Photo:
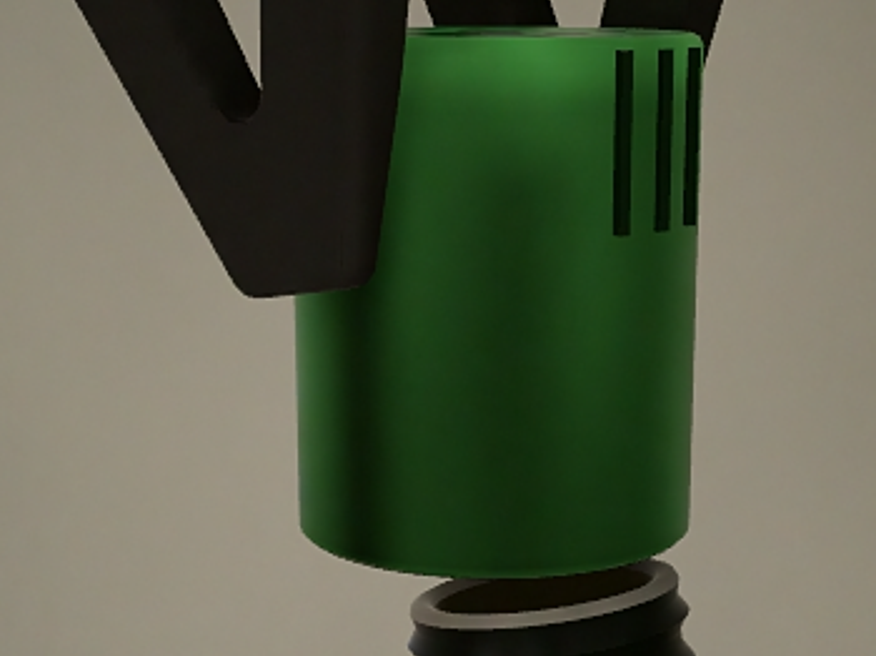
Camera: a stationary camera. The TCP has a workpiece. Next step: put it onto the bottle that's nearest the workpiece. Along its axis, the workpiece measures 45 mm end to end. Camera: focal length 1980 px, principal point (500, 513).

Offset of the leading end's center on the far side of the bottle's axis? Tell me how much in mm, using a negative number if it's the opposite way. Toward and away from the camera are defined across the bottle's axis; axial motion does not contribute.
+4.2
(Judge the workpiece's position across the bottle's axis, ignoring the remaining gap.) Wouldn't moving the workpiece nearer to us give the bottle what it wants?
Yes
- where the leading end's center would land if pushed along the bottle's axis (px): (502, 580)
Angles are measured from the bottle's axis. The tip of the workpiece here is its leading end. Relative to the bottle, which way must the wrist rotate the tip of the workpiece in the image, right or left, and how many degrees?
Right, 8 degrees
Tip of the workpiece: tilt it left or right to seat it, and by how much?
Right by 8°
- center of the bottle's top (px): (542, 583)
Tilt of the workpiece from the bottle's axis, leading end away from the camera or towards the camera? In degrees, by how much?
6 degrees away
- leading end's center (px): (494, 523)
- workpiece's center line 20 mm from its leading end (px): (495, 313)
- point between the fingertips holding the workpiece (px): (460, 272)
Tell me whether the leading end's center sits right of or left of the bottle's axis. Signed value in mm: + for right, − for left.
-3.7
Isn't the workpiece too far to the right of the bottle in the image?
No
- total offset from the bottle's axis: 5.6 mm
